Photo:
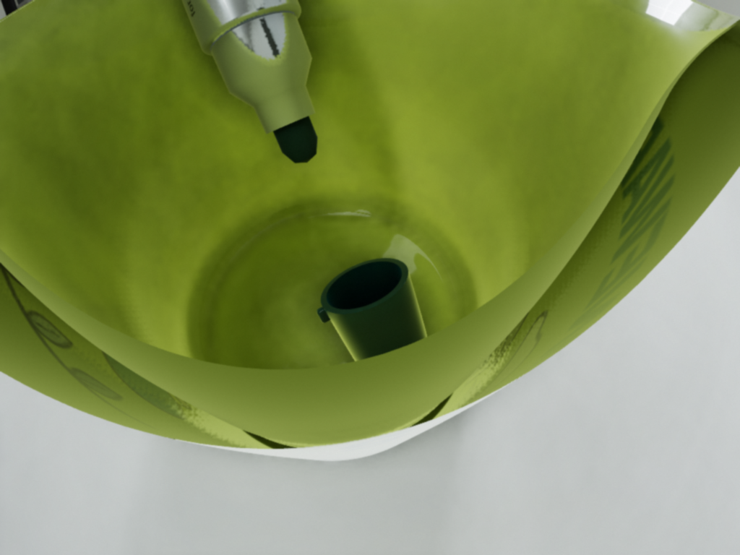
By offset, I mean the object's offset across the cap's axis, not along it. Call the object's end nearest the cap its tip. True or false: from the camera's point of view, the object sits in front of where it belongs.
False
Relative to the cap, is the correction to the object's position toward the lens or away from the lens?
Toward the lens
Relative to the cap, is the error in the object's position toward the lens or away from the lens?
Away from the lens
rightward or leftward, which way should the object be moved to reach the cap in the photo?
rightward
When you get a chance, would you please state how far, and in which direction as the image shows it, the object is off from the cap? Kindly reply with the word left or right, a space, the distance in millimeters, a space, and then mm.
left 1 mm
